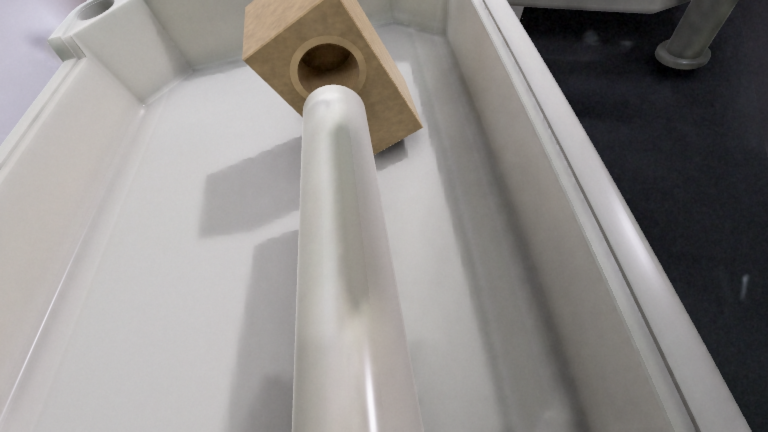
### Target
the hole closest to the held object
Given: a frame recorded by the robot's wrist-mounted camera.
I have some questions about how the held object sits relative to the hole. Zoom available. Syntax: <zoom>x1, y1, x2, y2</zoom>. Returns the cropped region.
<zoom>160, 10, 490, 340</zoom>
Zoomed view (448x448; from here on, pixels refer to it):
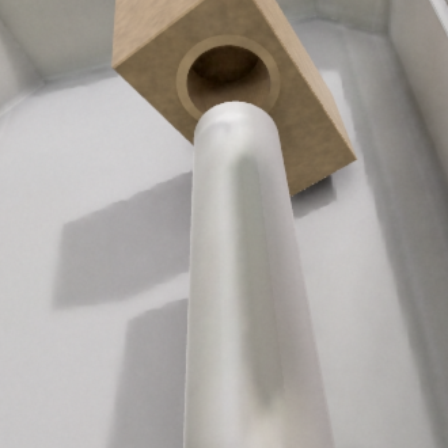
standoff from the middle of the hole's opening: 18.9 mm
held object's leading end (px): [237, 140]
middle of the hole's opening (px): [229, 86]
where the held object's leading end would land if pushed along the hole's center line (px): [230, 104]
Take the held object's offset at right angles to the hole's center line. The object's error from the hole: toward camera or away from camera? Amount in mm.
Away from camera, 6.8 mm.
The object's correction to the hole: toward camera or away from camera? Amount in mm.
Toward camera, 6.8 mm.
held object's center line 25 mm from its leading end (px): [240, 189]
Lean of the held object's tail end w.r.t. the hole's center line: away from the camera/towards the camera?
towards
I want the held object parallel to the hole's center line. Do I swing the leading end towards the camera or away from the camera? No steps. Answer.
towards
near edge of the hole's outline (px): [222, 45]
